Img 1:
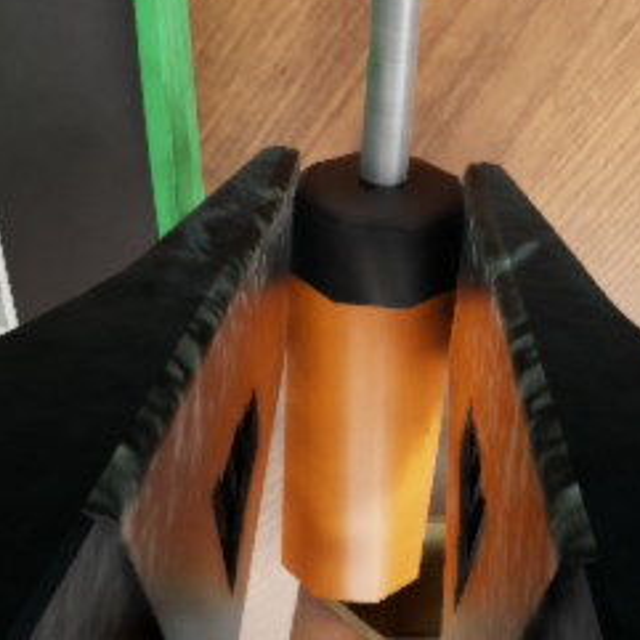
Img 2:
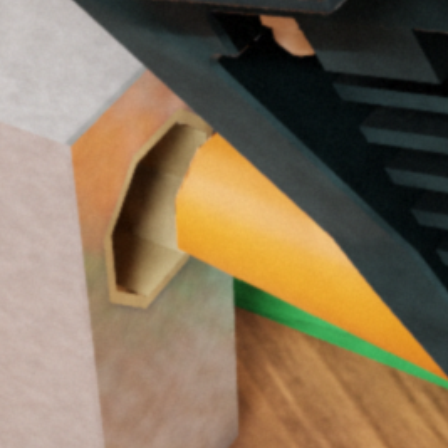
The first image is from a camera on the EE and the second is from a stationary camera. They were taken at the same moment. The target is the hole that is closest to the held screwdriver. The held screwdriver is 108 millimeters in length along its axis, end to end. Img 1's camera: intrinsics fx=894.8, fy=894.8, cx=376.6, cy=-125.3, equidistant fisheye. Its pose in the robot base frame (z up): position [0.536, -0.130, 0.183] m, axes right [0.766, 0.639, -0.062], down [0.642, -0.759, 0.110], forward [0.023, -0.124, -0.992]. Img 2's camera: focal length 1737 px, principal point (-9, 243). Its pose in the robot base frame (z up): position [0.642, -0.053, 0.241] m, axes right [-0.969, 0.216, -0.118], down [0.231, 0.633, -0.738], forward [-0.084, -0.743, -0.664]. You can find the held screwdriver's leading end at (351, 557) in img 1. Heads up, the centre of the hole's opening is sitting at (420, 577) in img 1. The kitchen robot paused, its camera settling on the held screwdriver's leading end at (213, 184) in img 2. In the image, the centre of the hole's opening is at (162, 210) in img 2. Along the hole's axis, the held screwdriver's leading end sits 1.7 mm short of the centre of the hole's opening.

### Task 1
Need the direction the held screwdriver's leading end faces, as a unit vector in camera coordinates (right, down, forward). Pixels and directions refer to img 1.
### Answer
[-0.07, 0.99, 0.09]
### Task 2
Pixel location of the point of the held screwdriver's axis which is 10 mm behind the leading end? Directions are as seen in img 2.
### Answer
(280, 214)
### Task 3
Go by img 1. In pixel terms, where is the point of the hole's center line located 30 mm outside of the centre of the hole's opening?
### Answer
(419, 425)
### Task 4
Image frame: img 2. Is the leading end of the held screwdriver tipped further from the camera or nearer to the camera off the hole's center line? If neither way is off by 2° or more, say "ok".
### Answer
Further
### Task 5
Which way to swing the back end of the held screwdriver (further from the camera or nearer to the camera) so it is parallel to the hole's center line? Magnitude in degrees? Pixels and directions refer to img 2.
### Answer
3° further
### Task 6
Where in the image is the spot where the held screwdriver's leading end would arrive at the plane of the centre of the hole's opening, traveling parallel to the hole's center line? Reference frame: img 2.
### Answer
(202, 179)
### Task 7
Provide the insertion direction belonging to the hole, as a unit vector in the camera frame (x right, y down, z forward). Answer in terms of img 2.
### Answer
[-0.80, -0.32, 0.50]
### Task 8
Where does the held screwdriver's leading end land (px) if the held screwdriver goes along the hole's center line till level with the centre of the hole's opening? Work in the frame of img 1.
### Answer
(351, 564)
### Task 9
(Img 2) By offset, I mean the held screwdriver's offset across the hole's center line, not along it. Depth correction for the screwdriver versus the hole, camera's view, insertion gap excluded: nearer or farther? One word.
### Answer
nearer
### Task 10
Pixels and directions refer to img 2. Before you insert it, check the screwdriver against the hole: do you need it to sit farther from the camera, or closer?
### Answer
Closer
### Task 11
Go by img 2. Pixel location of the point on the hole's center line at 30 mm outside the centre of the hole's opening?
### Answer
(386, 292)
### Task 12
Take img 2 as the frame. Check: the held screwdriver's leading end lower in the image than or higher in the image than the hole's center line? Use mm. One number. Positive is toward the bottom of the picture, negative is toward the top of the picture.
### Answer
-5.3
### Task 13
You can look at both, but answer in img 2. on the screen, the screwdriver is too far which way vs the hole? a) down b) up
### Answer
b
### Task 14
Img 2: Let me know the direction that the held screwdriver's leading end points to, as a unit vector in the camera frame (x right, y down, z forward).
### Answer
[-0.75, -0.39, 0.54]
